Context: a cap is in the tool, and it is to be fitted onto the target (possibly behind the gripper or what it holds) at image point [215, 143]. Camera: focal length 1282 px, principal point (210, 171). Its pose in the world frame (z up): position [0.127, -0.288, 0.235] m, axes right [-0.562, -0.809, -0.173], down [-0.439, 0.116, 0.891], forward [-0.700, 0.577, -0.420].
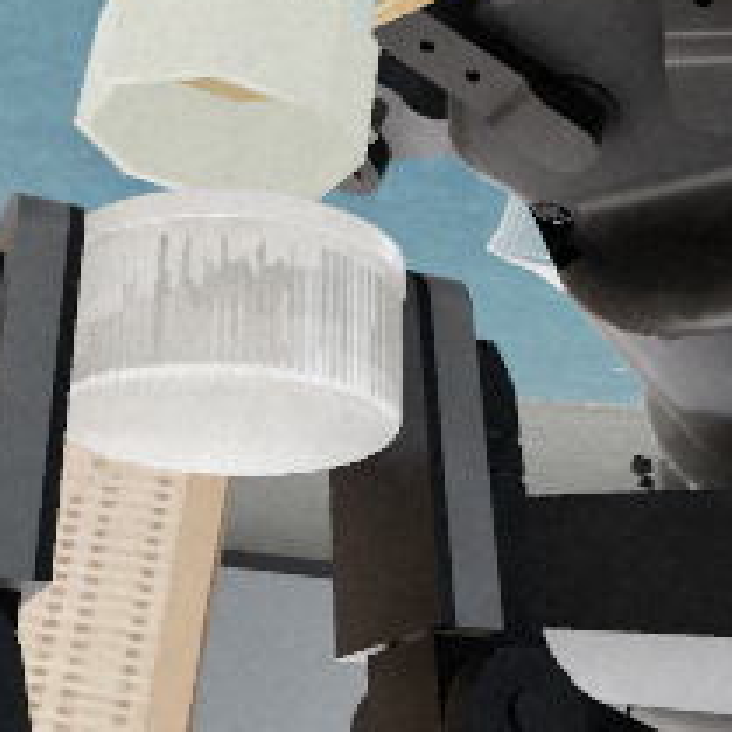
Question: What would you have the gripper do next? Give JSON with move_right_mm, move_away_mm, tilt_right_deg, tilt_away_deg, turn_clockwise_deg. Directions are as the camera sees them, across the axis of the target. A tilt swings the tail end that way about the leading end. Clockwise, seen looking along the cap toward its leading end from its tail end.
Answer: {"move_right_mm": -3.8, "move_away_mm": -4.5, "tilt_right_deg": -7, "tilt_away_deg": 3, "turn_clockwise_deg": 0}
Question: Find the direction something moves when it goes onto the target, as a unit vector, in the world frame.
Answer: [0.00, 0.00, -1.00]
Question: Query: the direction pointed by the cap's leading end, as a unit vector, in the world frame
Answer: [0.04, 0.13, -0.99]
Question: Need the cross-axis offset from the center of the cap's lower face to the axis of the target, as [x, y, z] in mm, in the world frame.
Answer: [5.9, 0.2, 0.0]
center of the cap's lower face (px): (229, 266)
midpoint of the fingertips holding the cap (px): (218, 320)
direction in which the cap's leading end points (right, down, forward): [0.05, -0.88, 0.47]
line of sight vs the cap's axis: 66 degrees
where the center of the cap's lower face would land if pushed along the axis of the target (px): (247, 167)
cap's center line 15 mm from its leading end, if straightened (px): (204, 403)
